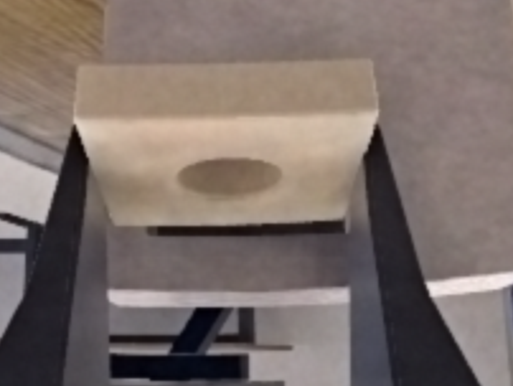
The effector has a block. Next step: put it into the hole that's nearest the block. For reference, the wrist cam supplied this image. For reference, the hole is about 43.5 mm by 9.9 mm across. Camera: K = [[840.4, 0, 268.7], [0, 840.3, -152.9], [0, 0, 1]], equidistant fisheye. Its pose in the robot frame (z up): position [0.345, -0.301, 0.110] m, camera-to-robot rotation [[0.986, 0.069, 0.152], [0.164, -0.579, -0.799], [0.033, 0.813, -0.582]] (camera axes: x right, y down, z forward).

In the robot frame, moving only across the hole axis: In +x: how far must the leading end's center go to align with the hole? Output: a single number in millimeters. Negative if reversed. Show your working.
Move right ≈ 5.3 mm, along [0.99, 0.12, 0.03]
Move down in the image ≈ -1.0 mm, along [-0.03, 0.00, 1.00]
x: 5.3 × 0.99 + -1.0 × -0.03 = 5.3 mm
=> 5.3

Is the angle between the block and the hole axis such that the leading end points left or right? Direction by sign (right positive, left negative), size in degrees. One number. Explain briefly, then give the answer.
Leading end at (228, 203)
30 mm back along its center line: (228, 136)
If it were straight, that would be at (227, 165)
The difference has a component of 0.1 px right
At about 6.52 px/mm, that's 0.1 / 6.52 = 0.0 mm
Its rear end leans asin(0.0 / 30) = 0° that way
=> 0

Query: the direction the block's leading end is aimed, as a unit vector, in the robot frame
[0.11, -0.98, 0.16]

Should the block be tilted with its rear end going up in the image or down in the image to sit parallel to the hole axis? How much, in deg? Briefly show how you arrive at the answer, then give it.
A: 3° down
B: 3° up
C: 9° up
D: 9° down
Leading end at (228, 203)
30 mm back along its center line: (228, 136)
If it were straight, that would be at (227, 165)
The difference has a component of 29.7 px up in the image
At about 6.16 px/mm, that's 29.7 / 6.16 = 4.8 mm
Its rear end leans asin(4.8 / 30) = 9° that way, so its leading end points down in the image
=> D

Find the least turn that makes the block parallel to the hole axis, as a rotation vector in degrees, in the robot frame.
[9, 1, 0]

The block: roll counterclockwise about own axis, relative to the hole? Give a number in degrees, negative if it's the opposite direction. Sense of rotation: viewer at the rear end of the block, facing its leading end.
1

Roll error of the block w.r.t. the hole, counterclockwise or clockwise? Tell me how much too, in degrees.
Counterclockwise, 1°

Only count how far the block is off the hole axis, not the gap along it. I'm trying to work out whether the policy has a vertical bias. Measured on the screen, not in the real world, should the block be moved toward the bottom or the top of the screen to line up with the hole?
Top

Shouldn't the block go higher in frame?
Yes
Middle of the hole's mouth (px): (254, 212)
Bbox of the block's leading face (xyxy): [112, 176, 344, 227]
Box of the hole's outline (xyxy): [146, 185, 363, 235]
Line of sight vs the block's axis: 21°
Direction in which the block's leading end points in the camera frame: [-0.04, 0.71, 0.71]
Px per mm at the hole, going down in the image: 4.8

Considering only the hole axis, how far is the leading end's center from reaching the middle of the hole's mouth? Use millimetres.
Hard to tell from nearly end-on: probably 11 to 29 mm. A side view would settle it.
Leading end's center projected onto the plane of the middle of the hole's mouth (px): (228, 216)
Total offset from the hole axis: 5.4 mm
